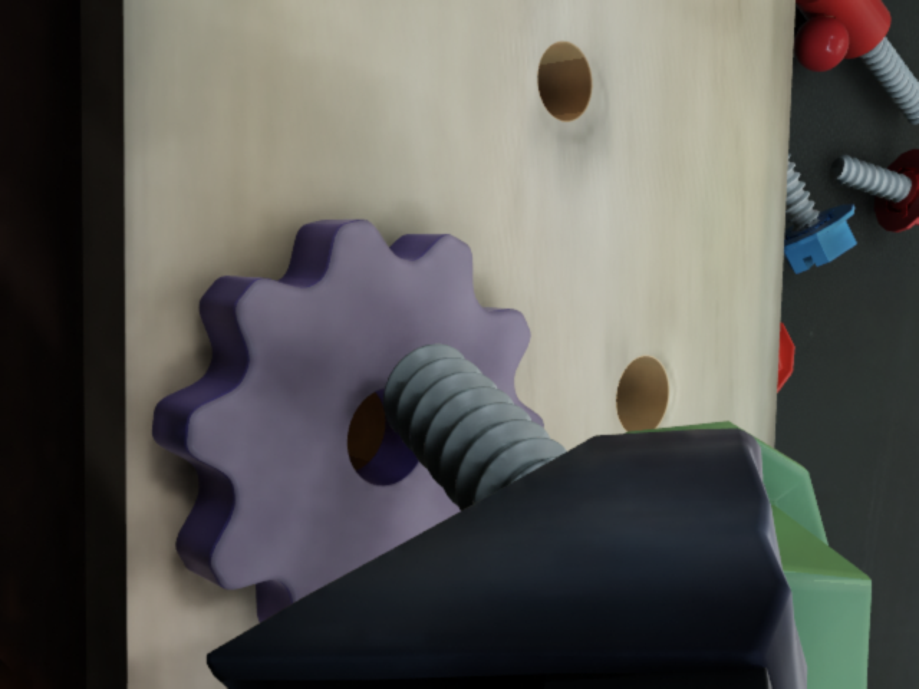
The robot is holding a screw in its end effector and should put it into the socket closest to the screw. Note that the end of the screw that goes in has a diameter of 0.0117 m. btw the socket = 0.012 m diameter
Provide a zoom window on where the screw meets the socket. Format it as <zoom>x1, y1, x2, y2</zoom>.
<zoom>300, 180, 680, 560</zoom>
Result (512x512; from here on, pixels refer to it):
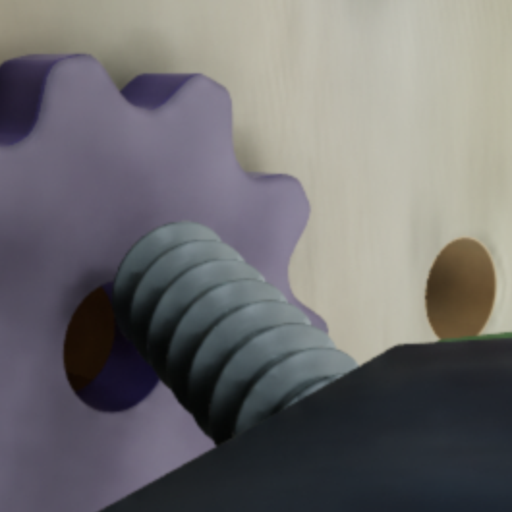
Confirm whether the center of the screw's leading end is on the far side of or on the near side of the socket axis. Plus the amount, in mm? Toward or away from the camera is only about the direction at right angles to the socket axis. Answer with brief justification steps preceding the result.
Leading end at (168, 273), socket at (119, 346)
Gap along the axis ≈ 7.7 mm
Pushed straight in, it lands at (114, 264)
Its miss has a component of 21.8 px to the near side
Scale that way ≈ 8.8 px/mm
Offset = 21.8 / 8.8 = 2.5 mm
Answer: near side, 2.5 mm
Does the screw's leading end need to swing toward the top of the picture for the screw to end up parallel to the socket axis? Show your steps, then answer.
Leading end at (168, 273)
20 mm back along its center line: (270, 380)
If it were straight, that would be at (333, 301)
The difference has a component of 90.2 px toward the bottom of the picture
At about 13.39 px/mm, that's 90.2 / 13.39 = 6.7 mm
Its back end leans asin(6.7 / 20) = 20° that way, so its leading end points toward the top of the picture
Answer: no
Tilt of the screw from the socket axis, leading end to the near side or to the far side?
far side
